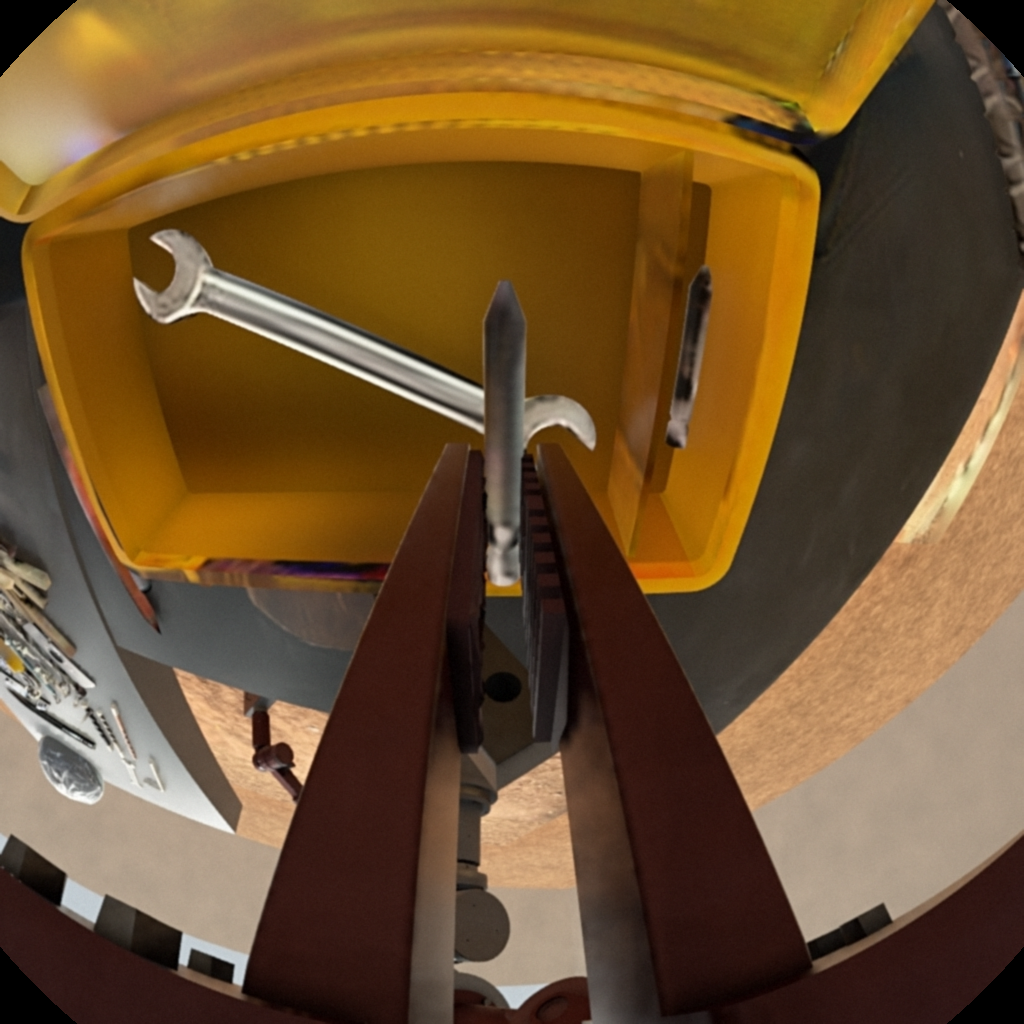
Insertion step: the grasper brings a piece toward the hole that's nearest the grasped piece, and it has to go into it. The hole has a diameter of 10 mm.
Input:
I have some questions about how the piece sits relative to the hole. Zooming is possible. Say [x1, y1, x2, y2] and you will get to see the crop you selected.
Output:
[290, 380, 740, 830]
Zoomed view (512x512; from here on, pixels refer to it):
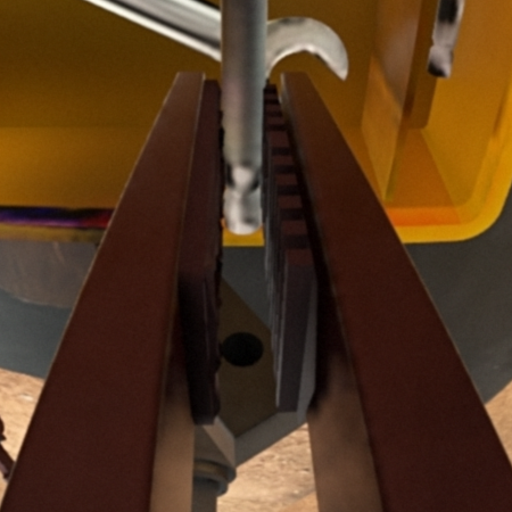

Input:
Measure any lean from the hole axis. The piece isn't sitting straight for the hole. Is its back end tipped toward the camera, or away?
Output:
Away

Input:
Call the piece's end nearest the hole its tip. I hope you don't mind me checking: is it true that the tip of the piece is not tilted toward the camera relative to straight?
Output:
No

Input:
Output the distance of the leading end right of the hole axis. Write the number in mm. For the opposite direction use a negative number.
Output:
0

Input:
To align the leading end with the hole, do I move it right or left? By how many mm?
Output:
0 mm

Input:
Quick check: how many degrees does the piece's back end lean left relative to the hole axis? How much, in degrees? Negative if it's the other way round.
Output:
+0.1

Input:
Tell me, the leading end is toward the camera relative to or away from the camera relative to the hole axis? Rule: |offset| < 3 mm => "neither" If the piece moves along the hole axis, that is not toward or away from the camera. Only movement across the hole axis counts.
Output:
toward
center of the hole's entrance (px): (242, 349)
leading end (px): (243, 223)
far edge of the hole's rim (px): (242, 331)
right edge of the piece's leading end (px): (261, 223)
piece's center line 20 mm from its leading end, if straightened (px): (243, 122)
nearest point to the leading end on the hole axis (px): (242, 204)
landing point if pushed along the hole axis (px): (242, 366)
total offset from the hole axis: 5 mm
